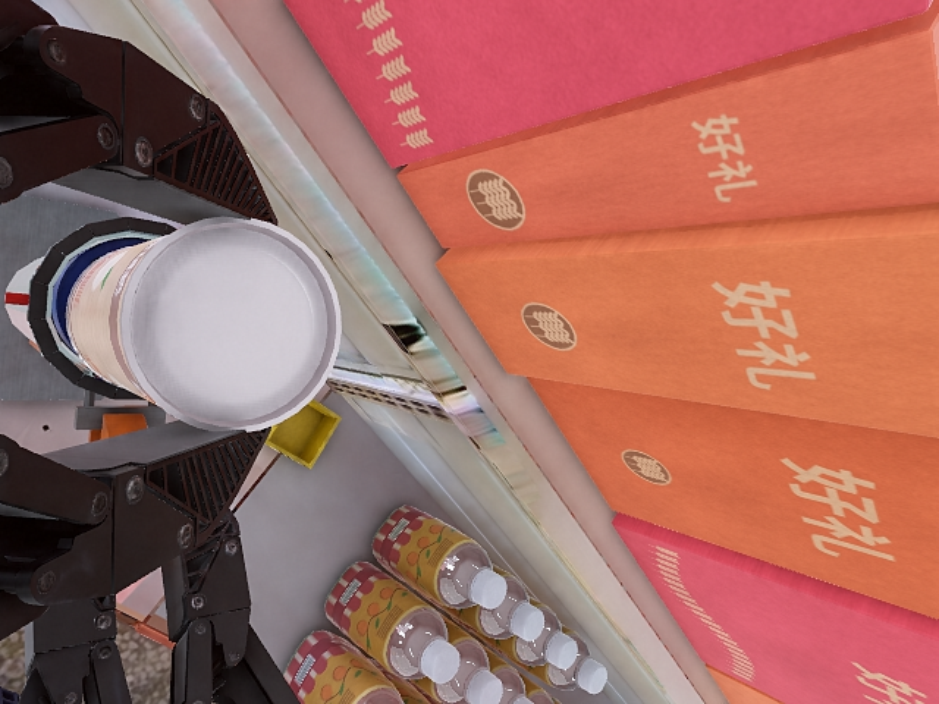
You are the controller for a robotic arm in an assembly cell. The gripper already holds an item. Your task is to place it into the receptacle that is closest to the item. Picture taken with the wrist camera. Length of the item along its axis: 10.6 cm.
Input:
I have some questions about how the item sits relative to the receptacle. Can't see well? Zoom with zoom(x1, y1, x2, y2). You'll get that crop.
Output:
zoom(0, 180, 340, 520)
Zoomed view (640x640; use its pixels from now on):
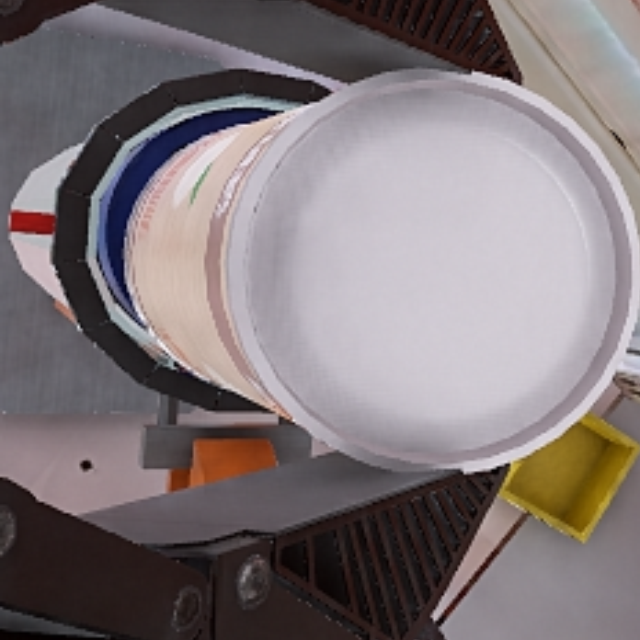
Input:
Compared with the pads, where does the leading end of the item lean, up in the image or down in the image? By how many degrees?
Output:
0°
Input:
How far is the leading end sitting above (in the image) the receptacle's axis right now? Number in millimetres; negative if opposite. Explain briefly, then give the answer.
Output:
Leading end at (287, 260), receptacle at (264, 243)
Gap along the axis ≈ 9.7 mm
Pushed straight in, it lands at (277, 259)
Its miss has a component of 15.7 px down in the image
Scale that way ≈ 4.38 px/mm
Offset = 15.7 / 4.38 = 3.6 mm
=> -3.6
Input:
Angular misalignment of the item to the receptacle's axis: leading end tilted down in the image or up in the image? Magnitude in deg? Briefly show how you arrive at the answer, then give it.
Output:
Leading end at (287, 260)
50 mm back along its center line: (352, 265)
If it were straight, that would be at (350, 269)
The difference has a component of 3.9 px up in the image
At about 5.29 px/mm, that's 3.9 / 5.29 = 0.7 mm
Its tail end leans asin(0.7 / 50) = 1° that way, so its leading end points down in the image
=> Down, 1°
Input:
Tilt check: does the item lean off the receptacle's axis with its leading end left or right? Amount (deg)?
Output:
Left, 1°
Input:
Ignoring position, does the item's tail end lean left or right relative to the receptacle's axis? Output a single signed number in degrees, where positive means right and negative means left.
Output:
+1
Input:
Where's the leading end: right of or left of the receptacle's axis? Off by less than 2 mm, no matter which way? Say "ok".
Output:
Right
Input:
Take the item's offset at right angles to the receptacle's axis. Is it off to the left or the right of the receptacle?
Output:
right
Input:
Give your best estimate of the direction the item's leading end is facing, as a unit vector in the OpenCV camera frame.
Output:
[-0.65, -0.06, 0.76]
